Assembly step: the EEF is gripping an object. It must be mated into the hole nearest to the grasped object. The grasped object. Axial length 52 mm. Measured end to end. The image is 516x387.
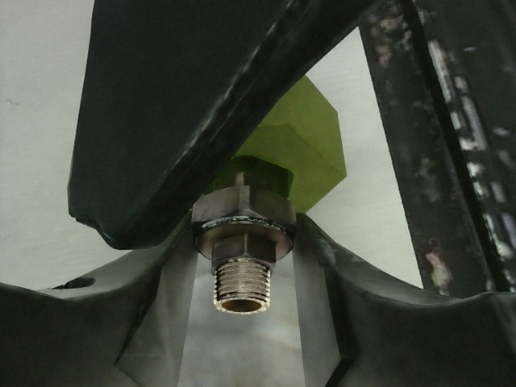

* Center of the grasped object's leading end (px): (245, 189)
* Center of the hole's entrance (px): (246, 185)
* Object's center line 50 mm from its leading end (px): (241, 302)
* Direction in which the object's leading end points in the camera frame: [0.00, -0.80, 0.60]
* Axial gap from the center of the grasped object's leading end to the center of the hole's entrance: 4 mm
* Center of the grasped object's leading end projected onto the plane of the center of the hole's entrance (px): (245, 180)
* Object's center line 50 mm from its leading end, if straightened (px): (241, 306)

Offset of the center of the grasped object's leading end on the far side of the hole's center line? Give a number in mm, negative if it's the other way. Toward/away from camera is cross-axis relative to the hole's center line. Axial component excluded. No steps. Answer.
-4

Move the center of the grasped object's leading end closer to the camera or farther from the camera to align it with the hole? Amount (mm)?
Farther, 4 mm

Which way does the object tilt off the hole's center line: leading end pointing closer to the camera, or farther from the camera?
Farther

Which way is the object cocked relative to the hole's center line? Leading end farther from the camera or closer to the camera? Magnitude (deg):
Farther, 6°
